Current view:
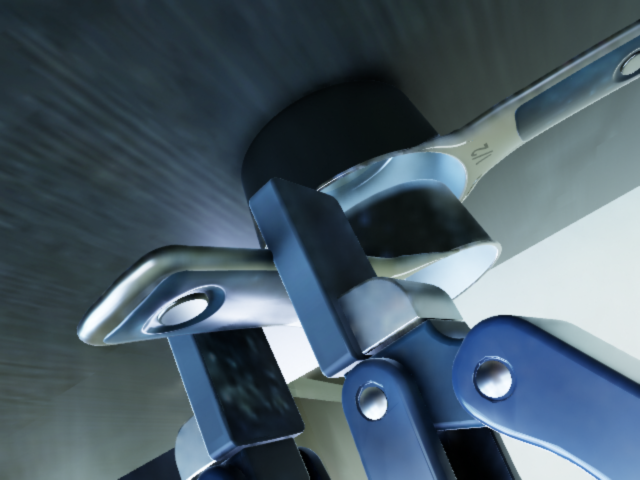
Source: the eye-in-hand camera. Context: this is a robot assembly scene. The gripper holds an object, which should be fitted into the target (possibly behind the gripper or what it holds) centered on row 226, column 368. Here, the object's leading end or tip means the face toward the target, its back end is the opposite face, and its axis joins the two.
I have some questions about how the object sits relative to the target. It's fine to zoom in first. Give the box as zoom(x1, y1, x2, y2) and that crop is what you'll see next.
zoom(170, 30, 560, 420)
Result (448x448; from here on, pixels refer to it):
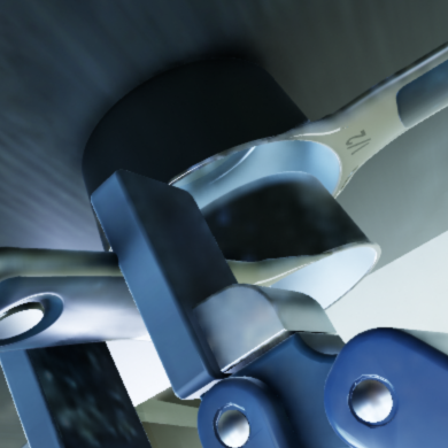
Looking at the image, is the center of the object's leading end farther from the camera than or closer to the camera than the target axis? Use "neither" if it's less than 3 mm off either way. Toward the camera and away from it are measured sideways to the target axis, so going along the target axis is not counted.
Closer
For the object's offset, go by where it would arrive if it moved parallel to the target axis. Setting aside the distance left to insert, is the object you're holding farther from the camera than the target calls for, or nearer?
Nearer
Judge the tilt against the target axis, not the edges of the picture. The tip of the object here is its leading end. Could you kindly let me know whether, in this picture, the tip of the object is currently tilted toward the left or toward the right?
The tip is tilted toward the left.
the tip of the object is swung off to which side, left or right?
left
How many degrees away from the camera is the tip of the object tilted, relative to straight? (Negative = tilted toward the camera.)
-4°
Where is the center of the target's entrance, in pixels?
[228, 225]
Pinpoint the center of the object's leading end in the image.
[231, 232]
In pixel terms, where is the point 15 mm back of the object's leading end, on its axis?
[260, 278]
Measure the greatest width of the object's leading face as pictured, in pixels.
198 px
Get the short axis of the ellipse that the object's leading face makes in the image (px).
71 px
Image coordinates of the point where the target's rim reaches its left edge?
[120, 283]
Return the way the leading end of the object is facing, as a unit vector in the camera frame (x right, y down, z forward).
[-0.46, -0.80, 0.39]
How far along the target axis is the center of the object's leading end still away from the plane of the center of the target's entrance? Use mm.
4.8 mm
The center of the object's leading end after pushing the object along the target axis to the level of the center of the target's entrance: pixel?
[224, 218]
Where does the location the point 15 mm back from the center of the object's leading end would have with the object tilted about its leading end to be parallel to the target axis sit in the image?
[256, 278]
